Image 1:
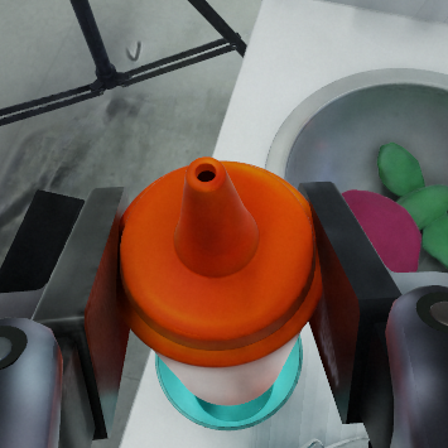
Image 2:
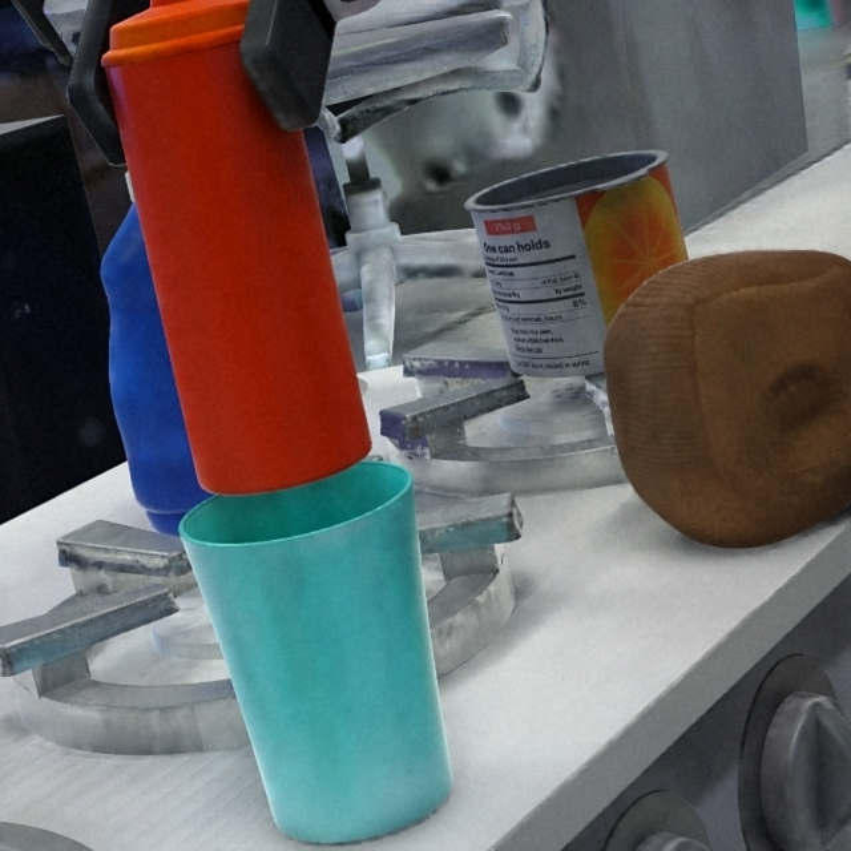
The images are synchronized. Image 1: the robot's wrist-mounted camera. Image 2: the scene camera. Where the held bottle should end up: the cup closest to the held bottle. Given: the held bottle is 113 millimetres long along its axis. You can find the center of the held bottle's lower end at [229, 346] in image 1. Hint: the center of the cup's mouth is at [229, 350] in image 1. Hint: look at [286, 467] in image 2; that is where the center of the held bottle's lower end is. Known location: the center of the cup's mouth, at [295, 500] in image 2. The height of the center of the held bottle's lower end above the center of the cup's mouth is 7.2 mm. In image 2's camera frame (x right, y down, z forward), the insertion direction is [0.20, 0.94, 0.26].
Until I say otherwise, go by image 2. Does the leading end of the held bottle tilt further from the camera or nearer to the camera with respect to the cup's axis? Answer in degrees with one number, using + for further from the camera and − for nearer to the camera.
-1

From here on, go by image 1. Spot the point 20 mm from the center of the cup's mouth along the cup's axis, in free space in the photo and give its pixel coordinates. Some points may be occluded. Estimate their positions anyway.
[227, 338]

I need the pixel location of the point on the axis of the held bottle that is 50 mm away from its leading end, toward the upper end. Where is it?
[225, 307]

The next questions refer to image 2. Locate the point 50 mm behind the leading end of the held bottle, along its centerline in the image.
[231, 225]

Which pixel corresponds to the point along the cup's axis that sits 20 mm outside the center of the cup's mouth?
[273, 407]

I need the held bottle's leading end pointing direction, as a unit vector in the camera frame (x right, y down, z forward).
[0.20, 0.95, 0.24]

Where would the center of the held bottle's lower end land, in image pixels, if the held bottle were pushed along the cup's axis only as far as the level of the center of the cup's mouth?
[294, 501]

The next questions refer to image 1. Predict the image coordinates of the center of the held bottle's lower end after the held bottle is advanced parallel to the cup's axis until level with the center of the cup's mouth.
[229, 350]
